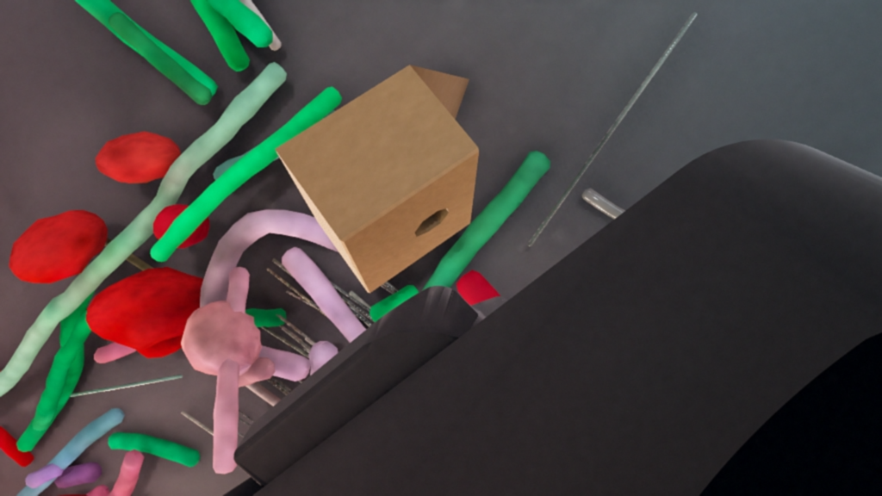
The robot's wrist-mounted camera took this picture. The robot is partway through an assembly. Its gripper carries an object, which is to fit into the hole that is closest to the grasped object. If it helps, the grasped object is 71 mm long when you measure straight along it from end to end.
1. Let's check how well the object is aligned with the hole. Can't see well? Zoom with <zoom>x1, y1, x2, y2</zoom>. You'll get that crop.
<zoom>370, 170, 530, 330</zoom>
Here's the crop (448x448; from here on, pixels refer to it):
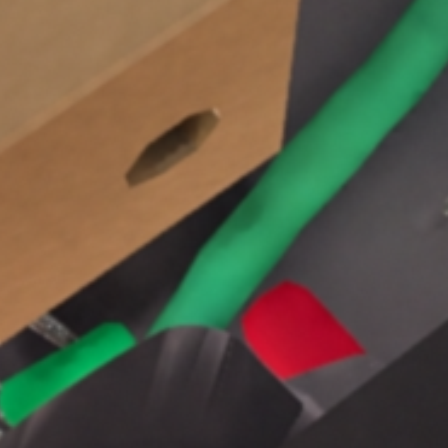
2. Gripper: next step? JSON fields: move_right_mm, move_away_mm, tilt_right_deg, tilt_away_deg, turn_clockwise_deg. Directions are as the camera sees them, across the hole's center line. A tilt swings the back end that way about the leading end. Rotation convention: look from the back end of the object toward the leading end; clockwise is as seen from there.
{"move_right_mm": 1.6, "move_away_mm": 4.4, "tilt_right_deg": -1, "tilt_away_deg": -2, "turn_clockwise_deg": 0}
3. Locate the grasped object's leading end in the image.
(260,296)
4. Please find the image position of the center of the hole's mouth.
(172,148)
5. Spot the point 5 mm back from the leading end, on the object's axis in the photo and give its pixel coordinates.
(303,349)
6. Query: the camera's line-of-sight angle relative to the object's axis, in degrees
81°
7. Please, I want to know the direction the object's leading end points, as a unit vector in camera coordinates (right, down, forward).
[-0.61, -0.77, 0.21]
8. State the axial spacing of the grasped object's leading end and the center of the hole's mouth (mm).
14 mm
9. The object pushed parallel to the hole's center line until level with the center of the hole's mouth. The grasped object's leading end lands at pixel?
(145,147)
